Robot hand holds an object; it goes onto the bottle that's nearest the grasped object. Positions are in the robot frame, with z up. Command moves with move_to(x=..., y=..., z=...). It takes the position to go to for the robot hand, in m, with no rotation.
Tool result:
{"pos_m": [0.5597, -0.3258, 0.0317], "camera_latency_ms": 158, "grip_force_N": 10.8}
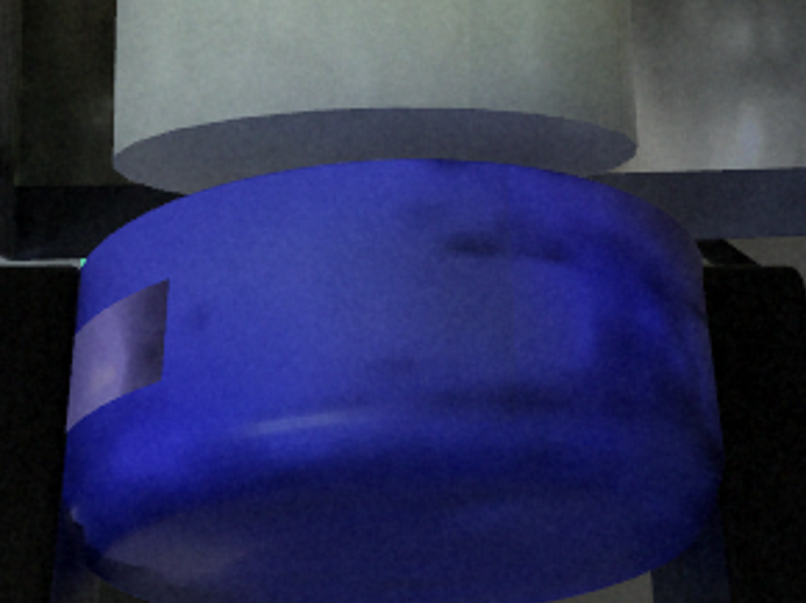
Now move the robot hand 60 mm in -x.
move_to(x=0.4997, y=-0.3258, z=0.0317)
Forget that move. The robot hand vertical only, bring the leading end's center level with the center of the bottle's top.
move_to(x=0.5597, y=-0.3258, z=0.0222)
